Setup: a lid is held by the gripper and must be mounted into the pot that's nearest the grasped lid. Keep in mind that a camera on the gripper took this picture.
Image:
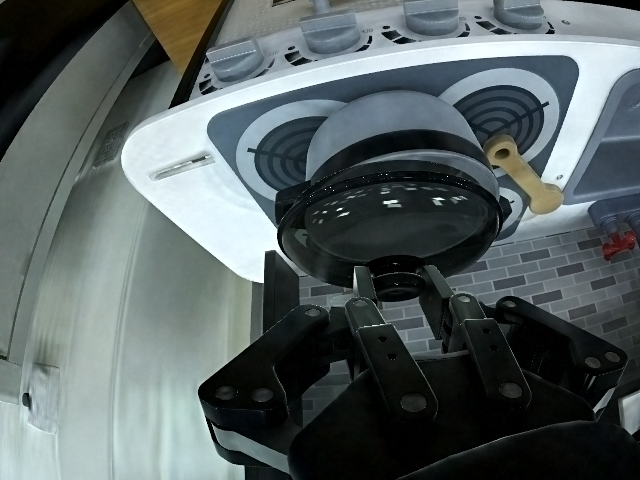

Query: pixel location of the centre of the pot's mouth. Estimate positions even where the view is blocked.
(405, 221)
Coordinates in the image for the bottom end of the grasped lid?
(390, 225)
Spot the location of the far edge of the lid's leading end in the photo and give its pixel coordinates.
(398, 262)
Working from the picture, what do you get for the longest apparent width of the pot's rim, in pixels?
188 px
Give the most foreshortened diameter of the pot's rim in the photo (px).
100 px
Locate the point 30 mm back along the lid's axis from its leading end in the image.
(394, 277)
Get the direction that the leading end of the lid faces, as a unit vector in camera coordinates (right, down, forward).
[0.01, -0.89, 0.45]
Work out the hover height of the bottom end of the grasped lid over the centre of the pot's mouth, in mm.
14.2 mm
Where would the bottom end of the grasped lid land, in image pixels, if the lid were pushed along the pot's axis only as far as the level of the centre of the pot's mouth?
(386, 203)
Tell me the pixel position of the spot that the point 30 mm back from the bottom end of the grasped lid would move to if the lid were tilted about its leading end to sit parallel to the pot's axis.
(398, 276)
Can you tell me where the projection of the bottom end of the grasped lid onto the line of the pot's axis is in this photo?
(409, 241)
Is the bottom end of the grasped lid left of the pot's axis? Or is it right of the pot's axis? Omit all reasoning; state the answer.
left
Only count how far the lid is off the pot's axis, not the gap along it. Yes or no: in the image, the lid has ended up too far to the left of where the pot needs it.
Yes
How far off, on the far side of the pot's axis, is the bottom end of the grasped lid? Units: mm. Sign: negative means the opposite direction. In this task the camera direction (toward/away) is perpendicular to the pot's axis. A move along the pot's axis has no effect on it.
-23.5
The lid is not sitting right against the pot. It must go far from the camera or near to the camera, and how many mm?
Far from the camera, by 23.5 mm.
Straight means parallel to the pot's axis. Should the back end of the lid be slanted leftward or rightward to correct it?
It should be slanted rightward.
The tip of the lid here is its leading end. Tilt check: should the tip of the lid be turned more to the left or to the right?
left
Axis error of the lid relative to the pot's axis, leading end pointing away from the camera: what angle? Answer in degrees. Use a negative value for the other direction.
-1
